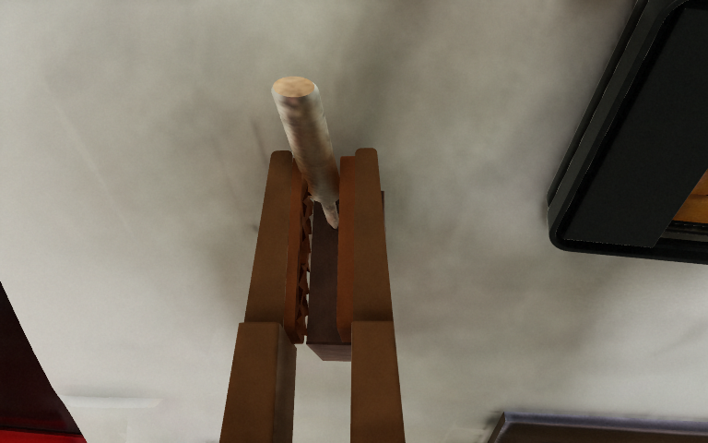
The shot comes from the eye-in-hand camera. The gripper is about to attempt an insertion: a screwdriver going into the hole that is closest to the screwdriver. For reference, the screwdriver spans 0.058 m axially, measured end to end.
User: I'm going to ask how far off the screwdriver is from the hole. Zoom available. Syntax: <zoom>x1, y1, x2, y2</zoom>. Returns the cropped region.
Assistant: <zoom>290, 140, 410, 260</zoom>
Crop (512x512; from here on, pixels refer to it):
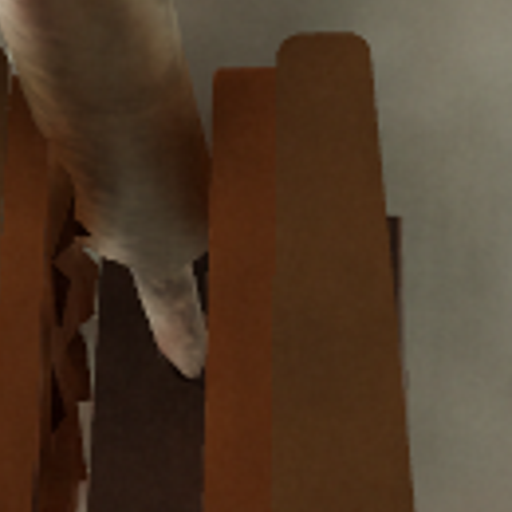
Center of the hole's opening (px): [221, 351]
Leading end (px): [191, 371]
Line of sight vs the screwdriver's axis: 24°
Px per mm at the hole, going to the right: 16.9
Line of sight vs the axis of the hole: 18°
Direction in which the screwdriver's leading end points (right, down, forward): [0.09, 0.39, 0.92]
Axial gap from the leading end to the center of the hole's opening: 8.4 mm
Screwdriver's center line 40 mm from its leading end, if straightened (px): [113, 90]
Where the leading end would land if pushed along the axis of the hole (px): [203, 414]

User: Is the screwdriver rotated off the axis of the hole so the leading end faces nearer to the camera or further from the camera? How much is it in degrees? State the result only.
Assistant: Nearer, 6°

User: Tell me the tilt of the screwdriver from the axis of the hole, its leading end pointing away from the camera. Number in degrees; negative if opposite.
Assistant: -6

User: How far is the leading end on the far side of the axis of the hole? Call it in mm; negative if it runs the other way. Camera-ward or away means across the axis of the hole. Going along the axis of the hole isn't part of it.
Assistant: -3.5

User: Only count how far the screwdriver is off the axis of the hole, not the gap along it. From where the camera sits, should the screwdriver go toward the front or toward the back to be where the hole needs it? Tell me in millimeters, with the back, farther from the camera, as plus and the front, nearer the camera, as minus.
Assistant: +3.5 mm
